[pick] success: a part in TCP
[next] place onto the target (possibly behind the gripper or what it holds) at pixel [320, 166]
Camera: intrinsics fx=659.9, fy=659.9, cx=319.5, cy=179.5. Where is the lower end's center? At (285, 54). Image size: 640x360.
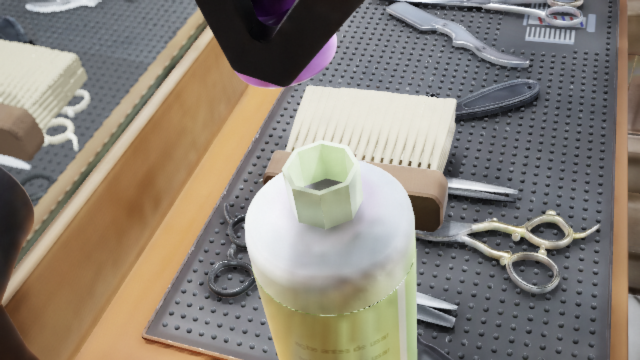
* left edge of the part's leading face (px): (233, 67)
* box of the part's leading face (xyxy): [234, 22, 338, 90]
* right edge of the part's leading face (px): (337, 41)
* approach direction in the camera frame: [0.11, 0.71, 0.70]
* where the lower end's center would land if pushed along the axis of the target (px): (302, 153)
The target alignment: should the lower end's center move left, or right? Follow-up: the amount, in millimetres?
right, 4.5 mm
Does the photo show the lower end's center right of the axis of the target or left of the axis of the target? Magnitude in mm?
left, 4.5 mm
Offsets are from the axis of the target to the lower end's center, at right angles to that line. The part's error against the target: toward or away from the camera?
Away
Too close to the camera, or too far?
Too far.
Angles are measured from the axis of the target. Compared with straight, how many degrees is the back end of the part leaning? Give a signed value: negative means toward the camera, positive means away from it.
-3°
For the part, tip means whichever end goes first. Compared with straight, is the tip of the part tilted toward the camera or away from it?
The tip is tilted 3° away from the camera.
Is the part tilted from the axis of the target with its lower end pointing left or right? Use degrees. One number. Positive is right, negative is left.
+6
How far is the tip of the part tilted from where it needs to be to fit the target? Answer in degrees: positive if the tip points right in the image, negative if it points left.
+6°
